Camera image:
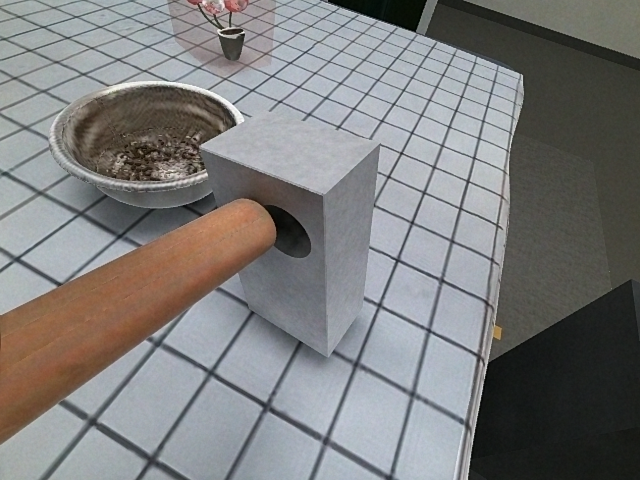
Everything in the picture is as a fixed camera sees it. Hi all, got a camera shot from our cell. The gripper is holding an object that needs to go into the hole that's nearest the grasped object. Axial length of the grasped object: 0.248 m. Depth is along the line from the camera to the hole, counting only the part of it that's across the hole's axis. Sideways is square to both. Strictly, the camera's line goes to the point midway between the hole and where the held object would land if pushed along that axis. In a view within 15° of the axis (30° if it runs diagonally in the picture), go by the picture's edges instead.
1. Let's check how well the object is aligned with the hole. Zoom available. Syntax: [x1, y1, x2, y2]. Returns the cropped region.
[30, 130, 340, 440]
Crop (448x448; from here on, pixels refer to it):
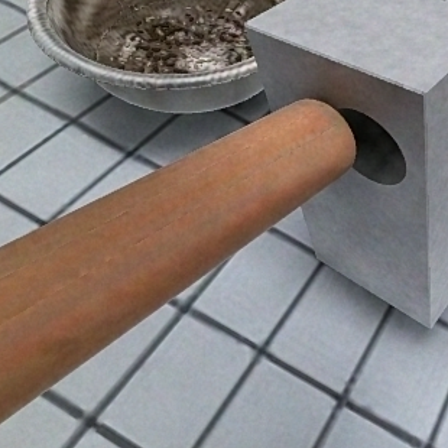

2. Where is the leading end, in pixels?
[325, 134]

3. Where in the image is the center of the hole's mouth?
[365, 148]

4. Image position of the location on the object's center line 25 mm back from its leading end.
[264, 171]

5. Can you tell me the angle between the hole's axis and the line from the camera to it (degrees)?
58

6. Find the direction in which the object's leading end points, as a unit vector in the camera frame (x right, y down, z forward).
[0.52, -0.44, 0.74]

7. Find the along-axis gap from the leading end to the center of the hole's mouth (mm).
3.1

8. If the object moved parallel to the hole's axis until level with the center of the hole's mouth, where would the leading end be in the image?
[332, 128]

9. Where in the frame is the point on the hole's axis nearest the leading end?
[359, 153]

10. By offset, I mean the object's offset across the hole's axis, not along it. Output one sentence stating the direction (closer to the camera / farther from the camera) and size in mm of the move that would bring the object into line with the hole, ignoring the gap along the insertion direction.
Move it 7.1 mm closer to the camera.

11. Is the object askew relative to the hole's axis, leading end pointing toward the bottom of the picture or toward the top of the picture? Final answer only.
down

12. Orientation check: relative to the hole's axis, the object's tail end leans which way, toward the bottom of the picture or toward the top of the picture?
up

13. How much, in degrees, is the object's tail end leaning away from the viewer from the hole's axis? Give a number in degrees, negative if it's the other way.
-11

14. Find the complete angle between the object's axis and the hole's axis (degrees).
13
